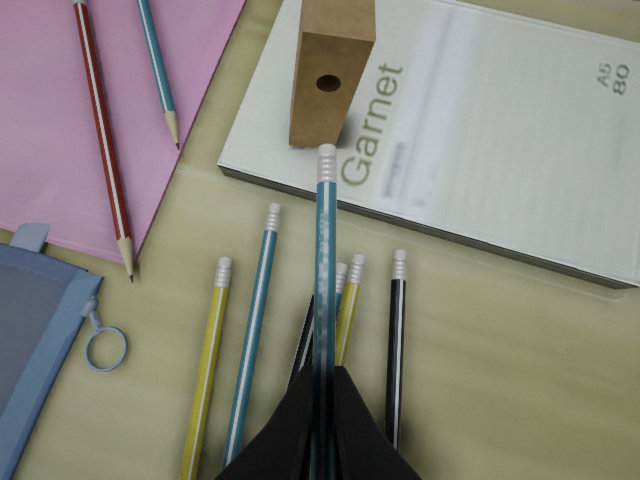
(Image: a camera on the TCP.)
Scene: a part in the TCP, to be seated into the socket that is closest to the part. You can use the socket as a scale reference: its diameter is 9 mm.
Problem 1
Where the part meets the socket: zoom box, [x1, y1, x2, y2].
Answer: [240, 10, 430, 200]
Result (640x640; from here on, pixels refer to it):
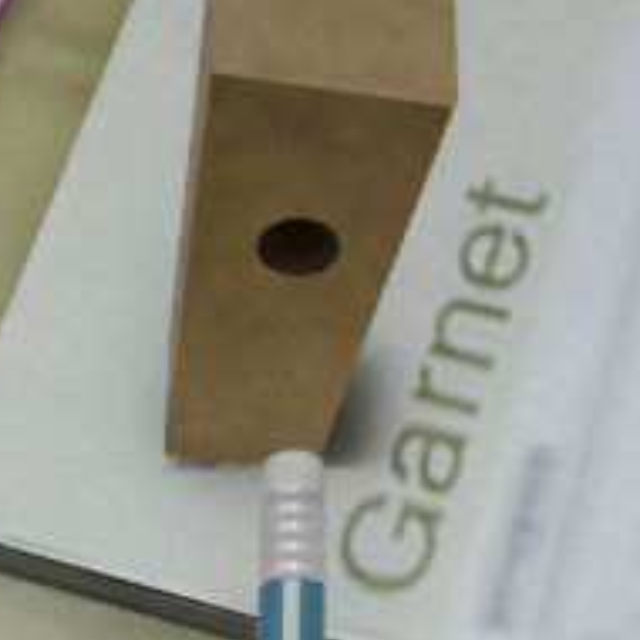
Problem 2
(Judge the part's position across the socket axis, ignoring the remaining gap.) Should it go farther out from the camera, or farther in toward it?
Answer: Farther in toward the camera, 6.6 mm.
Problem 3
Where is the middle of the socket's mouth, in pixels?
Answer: [298, 248]
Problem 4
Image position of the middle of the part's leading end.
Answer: [294, 461]
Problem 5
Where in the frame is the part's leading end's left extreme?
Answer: [264, 461]
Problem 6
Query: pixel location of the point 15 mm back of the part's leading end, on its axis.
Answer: [292, 588]
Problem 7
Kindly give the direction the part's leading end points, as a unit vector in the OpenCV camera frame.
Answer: [0.02, -0.97, 0.24]
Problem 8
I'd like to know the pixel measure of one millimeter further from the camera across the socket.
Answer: 6.4
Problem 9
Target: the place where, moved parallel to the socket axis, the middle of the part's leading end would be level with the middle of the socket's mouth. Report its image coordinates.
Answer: [296, 288]
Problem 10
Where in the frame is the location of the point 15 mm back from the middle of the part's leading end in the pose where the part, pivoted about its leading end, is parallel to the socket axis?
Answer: [292, 589]
